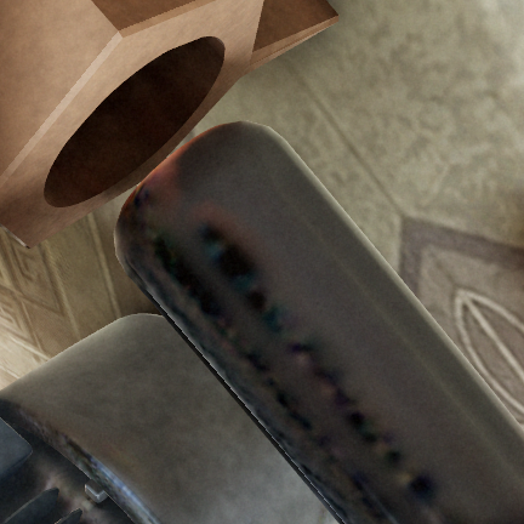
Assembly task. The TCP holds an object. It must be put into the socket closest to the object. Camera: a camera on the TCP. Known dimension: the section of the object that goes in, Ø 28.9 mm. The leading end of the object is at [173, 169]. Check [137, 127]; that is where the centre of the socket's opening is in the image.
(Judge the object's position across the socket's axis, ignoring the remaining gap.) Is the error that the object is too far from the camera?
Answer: Yes
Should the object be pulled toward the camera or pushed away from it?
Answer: pulled
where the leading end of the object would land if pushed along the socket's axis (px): [144, 136]
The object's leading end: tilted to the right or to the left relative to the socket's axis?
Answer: right
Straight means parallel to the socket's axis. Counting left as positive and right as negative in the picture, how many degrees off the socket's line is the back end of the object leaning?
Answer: 2°
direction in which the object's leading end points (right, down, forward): [-0.64, -0.77, -0.05]
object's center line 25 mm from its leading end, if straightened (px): [293, 304]
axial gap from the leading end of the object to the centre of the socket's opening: 6.1 mm
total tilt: 2°
